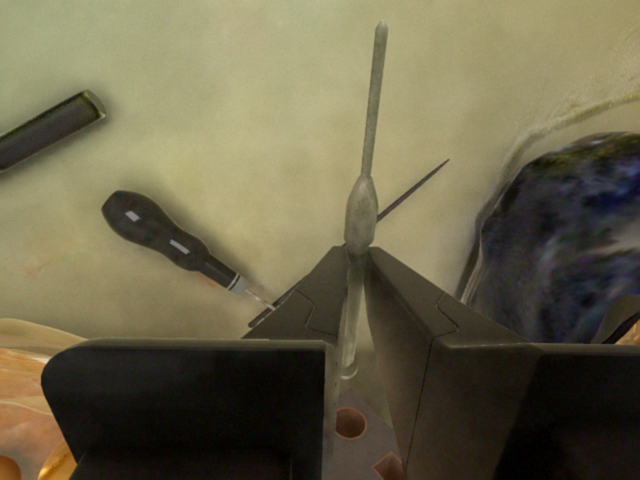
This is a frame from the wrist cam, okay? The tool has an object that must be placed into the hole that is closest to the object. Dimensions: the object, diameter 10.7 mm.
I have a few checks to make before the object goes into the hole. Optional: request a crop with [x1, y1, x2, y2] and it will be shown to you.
[210, 270, 400, 460]
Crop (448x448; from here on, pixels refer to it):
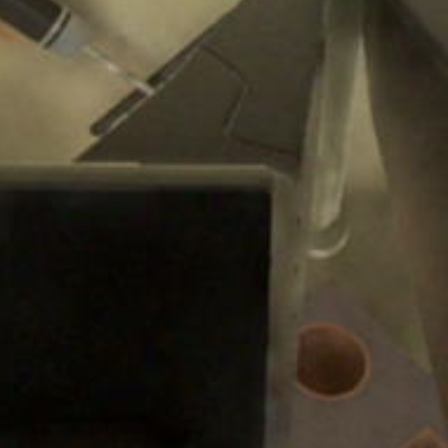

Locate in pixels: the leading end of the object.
(315, 234)

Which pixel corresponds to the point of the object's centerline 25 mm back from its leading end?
(325, 149)

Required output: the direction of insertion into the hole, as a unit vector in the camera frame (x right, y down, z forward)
[-0.05, 0.90, 0.43]

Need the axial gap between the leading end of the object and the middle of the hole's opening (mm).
28.4

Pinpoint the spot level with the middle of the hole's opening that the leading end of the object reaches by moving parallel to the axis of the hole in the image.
(303, 348)

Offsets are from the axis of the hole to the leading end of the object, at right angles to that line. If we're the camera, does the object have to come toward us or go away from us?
toward us

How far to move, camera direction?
1.5 mm toward the camera.

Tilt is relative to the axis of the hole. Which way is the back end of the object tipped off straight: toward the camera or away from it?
The back end is tipped toward the camera.

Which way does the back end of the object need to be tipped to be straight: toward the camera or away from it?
The back end needs to be tipped away from the camera.
